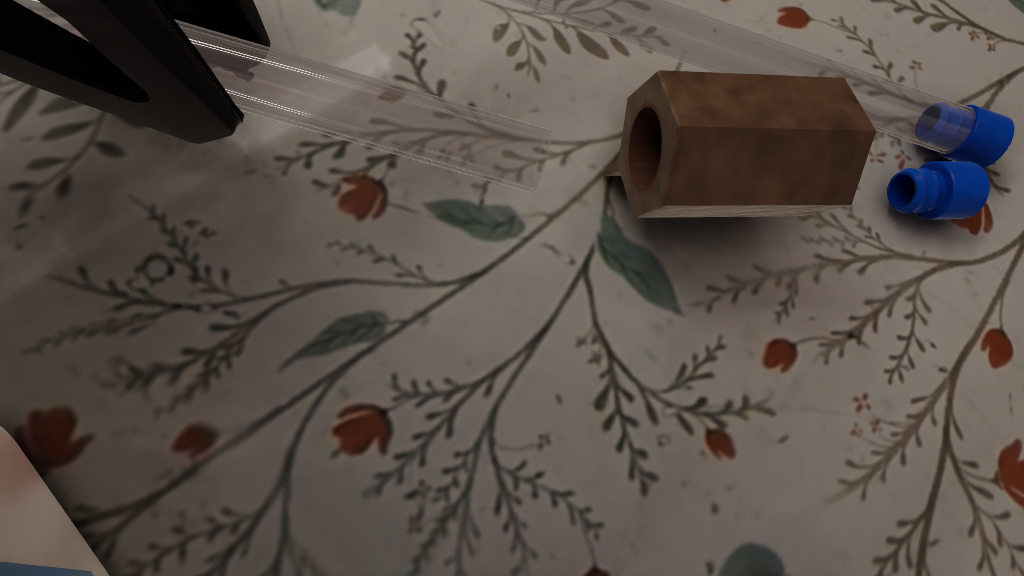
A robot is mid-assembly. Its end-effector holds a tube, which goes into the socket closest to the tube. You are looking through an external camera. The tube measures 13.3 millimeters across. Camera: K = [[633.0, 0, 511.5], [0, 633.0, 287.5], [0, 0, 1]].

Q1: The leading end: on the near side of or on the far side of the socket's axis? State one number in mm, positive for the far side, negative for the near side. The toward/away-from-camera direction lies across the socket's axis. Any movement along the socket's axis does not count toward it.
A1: 1.6
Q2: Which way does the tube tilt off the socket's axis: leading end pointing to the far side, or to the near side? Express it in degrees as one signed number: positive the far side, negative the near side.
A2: -5.6
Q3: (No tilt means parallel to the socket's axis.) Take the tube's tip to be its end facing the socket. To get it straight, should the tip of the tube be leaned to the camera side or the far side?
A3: Lean it 5.6° to the far side.
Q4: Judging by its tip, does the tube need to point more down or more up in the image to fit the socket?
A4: up
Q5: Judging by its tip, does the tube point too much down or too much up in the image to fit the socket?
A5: down
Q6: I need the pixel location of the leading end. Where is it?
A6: (541, 161)
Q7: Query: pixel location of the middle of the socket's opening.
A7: (644, 147)
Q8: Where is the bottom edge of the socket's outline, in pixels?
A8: (642, 188)
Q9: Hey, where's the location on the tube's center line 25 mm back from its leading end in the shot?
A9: (422, 127)
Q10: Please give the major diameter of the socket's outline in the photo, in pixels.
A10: 82
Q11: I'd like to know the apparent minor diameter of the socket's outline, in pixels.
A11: 32
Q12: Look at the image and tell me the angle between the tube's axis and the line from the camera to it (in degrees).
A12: 81.4
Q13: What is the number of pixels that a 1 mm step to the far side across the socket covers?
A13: 1.9
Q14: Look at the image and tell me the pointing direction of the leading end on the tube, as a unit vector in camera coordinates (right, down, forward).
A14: [0.96, 0.24, 0.16]
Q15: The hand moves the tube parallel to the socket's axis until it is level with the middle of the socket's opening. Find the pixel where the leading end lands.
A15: (640, 162)
